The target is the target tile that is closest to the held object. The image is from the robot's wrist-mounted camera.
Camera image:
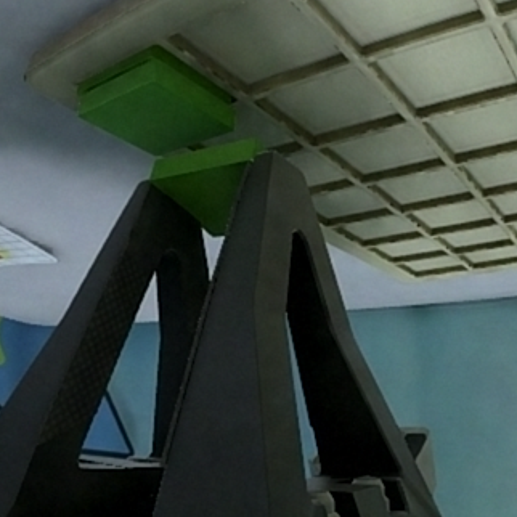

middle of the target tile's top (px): (154, 123)
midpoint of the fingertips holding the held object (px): (221, 176)
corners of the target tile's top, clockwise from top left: (74, 116), (153, 79), (236, 131), (156, 157)
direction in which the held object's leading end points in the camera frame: [0.15, -0.85, 0.50]
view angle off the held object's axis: 58 degrees
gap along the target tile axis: 12 mm
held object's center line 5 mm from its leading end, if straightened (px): (233, 204)
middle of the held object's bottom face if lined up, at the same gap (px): (148, 172)
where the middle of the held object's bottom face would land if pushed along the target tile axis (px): (237, 133)
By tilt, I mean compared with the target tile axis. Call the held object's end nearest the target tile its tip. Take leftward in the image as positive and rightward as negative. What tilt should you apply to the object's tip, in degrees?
7°
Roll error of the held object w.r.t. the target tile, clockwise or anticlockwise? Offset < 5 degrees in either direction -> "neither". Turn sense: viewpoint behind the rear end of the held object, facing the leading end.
clockwise
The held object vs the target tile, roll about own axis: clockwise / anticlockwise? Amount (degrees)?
clockwise, 7 degrees
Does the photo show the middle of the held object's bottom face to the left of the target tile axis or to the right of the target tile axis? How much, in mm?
right, 18 mm
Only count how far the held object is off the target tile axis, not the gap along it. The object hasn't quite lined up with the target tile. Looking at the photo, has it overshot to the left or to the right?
It has overshot to the right.
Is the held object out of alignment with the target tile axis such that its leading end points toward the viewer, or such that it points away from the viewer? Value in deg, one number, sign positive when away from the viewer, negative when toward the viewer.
9
